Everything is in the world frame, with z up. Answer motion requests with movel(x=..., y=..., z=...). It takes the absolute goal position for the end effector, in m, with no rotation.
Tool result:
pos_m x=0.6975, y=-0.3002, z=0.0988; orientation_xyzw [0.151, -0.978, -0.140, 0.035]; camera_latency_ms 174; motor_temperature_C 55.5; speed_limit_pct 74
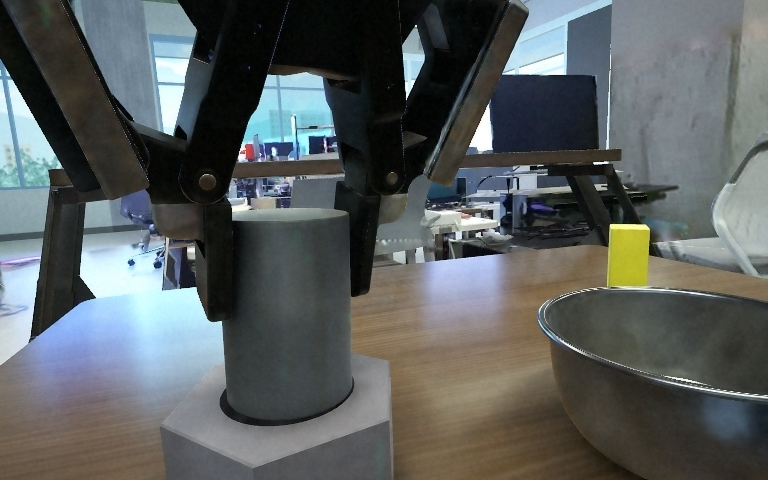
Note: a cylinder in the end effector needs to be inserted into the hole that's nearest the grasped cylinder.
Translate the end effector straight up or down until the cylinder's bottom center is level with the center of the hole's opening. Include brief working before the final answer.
Now at x=0.6975, y=-0.3002, z=0.0988
Move by x=0.0000, y=0.0000, z=-0.0018
x: 0.6975 + 0.0000 = 0.6975
y: -0.3002 + 0.0000 = -0.3002
z: 0.0988 - 0.0018 = 0.0970
Final answer: movel(x=0.6975, y=-0.3002, z=0.0970)
